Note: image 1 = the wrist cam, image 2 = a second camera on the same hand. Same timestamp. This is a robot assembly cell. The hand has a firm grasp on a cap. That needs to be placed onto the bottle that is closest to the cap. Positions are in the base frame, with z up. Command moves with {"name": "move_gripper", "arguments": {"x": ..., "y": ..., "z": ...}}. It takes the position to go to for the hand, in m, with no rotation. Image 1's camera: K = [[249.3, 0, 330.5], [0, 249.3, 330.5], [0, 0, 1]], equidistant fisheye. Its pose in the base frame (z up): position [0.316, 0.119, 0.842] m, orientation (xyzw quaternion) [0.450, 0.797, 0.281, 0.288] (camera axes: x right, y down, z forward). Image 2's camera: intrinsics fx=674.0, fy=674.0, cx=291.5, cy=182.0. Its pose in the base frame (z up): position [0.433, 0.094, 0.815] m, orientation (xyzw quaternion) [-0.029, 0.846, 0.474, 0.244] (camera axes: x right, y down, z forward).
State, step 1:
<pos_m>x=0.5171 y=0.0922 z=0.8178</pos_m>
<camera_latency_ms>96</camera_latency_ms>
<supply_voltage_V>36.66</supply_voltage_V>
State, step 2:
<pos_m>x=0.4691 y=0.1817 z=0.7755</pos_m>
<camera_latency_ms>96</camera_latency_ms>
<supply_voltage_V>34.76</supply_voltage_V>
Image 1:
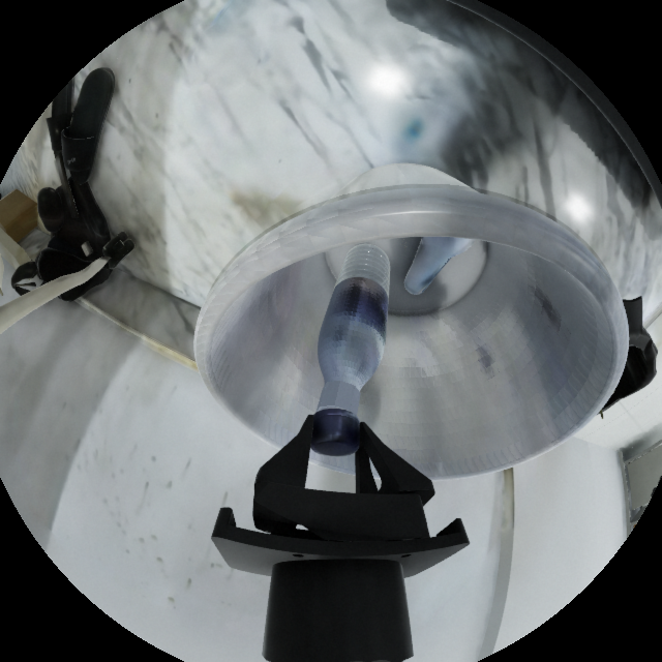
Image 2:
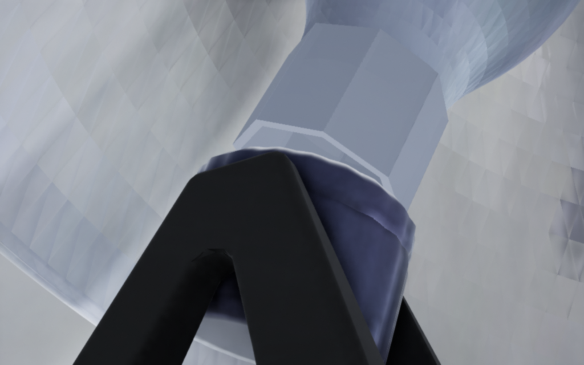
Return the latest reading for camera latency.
96 ms
